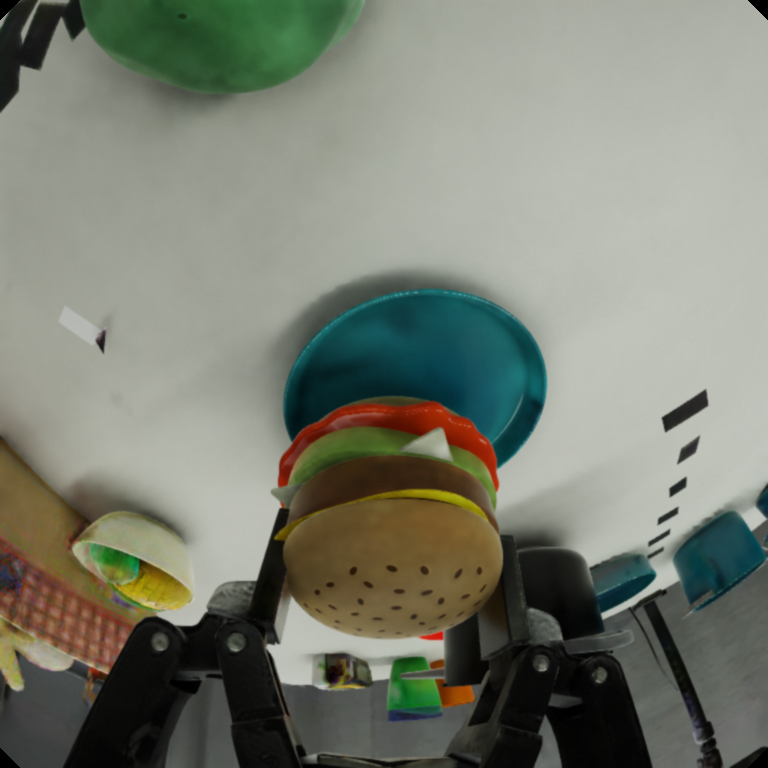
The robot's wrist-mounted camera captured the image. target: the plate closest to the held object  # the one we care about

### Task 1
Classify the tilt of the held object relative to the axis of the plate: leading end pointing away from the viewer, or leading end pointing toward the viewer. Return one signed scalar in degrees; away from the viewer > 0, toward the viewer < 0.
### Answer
+4
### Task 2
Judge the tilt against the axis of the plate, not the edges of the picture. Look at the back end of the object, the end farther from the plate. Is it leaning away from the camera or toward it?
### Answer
Toward it
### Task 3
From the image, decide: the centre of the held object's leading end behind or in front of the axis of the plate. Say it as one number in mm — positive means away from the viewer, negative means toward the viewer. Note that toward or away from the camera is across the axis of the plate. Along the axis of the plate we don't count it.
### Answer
+16.5
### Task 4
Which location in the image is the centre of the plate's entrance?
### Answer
[420, 418]
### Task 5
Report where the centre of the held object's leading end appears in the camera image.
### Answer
[391, 468]
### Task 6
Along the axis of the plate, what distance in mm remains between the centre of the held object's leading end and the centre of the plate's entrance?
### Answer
7.4 mm
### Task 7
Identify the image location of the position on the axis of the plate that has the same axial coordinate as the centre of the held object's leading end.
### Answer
[423, 432]
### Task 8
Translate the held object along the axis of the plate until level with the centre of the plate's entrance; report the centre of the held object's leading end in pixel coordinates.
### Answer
[389, 454]
